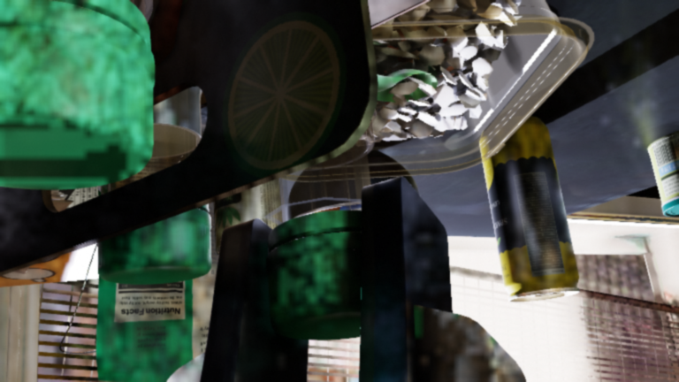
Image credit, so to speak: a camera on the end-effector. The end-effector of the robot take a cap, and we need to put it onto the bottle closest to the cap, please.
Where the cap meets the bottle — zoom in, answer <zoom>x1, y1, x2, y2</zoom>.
<zoom>200, 112, 470, 382</zoom>
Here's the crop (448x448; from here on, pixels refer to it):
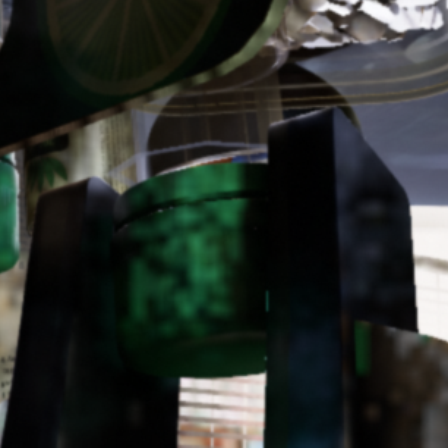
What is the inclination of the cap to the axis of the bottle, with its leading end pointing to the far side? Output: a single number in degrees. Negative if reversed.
7.1
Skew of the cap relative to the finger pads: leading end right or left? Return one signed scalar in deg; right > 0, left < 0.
0.0
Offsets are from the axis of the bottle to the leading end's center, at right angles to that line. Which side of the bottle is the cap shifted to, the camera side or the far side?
The far side, 2 mm.
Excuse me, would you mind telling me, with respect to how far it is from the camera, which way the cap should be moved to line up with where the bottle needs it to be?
Nearer the camera
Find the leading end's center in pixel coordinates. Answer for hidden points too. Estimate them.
[222, 203]
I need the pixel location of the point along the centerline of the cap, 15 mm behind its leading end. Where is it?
[233, 333]
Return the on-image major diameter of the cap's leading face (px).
219 px
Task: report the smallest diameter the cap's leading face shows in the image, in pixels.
76 px
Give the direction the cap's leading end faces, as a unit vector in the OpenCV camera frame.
[-0.08, -0.91, 0.40]
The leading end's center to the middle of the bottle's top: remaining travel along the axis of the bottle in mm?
4 mm
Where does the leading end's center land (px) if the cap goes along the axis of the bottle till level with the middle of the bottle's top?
[218, 169]
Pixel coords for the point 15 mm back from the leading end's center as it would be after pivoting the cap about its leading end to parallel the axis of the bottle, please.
[235, 335]
